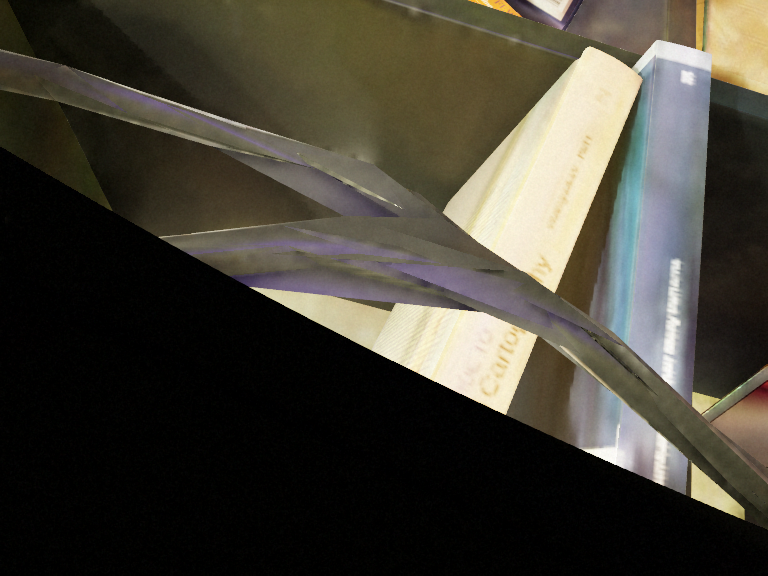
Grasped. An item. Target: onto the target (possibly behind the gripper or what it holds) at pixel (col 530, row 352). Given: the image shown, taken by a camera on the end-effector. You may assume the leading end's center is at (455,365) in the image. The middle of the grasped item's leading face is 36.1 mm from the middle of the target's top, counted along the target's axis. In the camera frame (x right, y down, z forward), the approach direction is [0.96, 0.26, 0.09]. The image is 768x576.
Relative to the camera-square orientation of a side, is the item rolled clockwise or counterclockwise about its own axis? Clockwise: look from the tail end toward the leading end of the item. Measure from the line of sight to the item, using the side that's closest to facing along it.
Counterclockwise
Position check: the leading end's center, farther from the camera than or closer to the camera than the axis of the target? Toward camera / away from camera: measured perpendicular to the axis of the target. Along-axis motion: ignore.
Closer
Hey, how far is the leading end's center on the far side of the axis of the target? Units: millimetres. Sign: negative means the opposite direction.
-7.2
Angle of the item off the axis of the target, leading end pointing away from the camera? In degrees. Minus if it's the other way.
+1
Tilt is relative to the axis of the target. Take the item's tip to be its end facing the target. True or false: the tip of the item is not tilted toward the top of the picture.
True
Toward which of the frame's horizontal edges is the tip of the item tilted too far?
Toward the bottom edge
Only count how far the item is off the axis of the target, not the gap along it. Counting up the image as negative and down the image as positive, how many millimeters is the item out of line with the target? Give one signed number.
+15.1 mm
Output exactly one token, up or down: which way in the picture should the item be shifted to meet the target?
up
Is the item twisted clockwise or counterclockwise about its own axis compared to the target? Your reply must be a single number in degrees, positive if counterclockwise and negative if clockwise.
+1
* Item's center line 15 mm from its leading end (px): (428,349)
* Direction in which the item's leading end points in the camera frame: [0.86, 0.50, 0.09]
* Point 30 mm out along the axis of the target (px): (472,336)
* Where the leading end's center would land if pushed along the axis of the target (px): (528,384)
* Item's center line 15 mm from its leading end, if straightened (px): (425,357)
